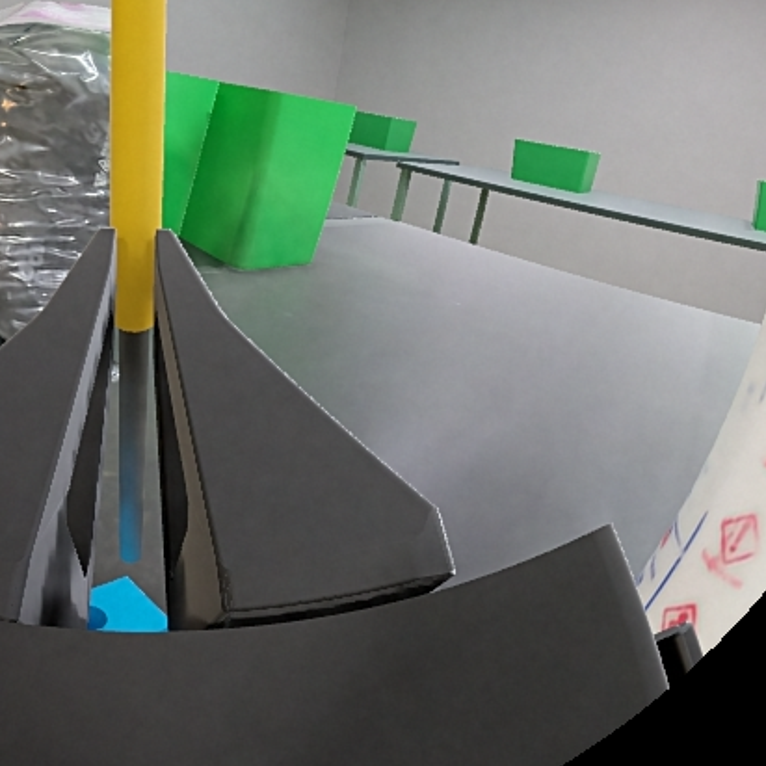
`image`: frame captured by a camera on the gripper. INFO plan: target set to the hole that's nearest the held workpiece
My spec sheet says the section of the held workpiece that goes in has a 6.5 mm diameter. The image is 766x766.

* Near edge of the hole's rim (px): [86, 629]
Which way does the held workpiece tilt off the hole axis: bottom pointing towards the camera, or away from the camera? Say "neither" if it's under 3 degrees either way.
Away
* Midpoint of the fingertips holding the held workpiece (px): [135, 251]
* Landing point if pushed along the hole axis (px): [117, 596]
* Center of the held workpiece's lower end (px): [130, 555]
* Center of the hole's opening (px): [90, 617]
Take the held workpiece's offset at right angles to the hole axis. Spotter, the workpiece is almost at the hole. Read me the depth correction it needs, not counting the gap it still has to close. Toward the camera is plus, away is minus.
+12.1 mm
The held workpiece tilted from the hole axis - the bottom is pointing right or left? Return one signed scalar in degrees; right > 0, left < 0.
8
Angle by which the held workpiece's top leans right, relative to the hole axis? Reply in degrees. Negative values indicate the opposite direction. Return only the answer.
-8
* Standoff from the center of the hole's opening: 23.5 mm
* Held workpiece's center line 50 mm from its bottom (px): [132, 455]
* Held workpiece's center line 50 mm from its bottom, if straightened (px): [164, 439]
